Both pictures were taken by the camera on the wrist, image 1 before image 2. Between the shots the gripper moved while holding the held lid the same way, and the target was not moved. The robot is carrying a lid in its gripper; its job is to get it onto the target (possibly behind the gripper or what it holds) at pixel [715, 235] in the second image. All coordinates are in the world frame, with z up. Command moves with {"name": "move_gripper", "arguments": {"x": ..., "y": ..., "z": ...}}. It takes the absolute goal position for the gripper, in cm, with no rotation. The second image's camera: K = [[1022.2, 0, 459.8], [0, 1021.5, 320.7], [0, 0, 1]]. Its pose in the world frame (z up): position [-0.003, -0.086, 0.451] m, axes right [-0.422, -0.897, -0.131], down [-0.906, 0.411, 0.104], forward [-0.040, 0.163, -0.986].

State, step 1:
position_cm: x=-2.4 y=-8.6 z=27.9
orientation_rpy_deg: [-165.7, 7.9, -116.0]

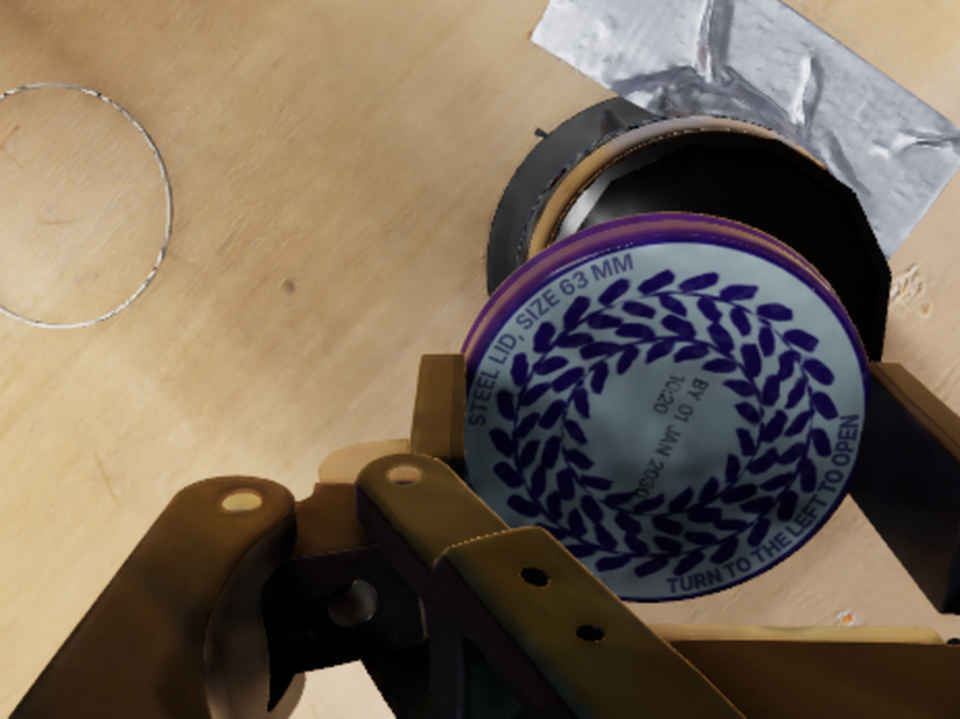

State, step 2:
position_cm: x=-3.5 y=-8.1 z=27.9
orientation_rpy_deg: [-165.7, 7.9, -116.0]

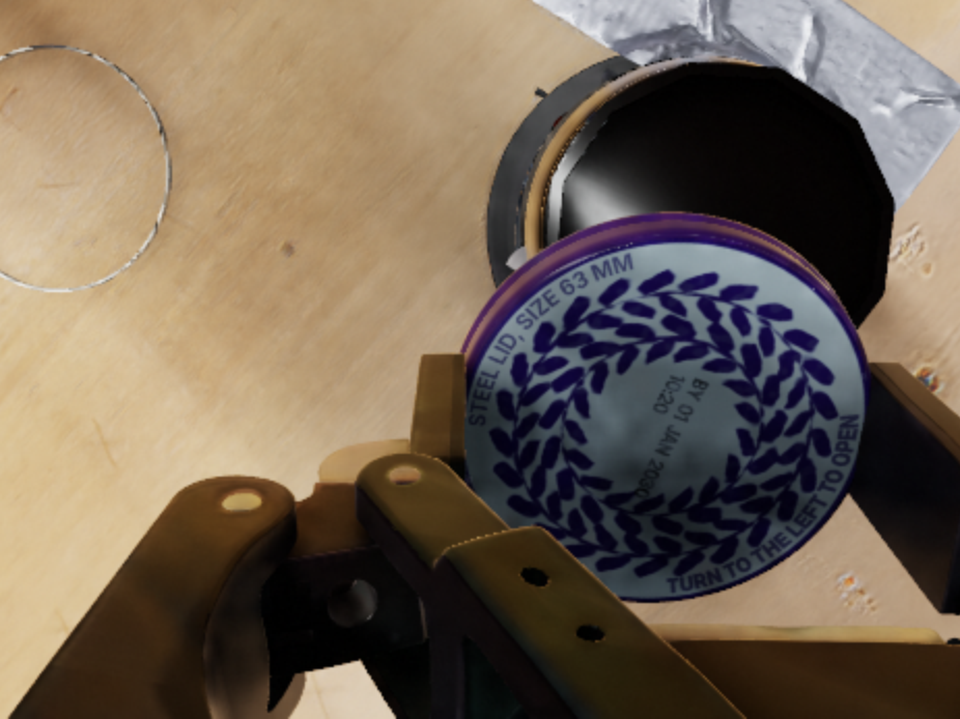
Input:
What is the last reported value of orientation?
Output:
[-165.7, 7.9, -116.0]
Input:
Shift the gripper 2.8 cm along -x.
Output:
{"name": "move_gripper", "arguments": {"x": -6.3, "y": -8.1, "z": 27.9}}
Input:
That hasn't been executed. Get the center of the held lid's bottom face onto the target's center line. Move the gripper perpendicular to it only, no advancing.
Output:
{"name": "move_gripper", "arguments": {"x": -1.4, "y": -10.3, "z": 27.9}}
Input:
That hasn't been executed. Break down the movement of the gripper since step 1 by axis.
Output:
x=-1.1 y=0.5 z=0.0
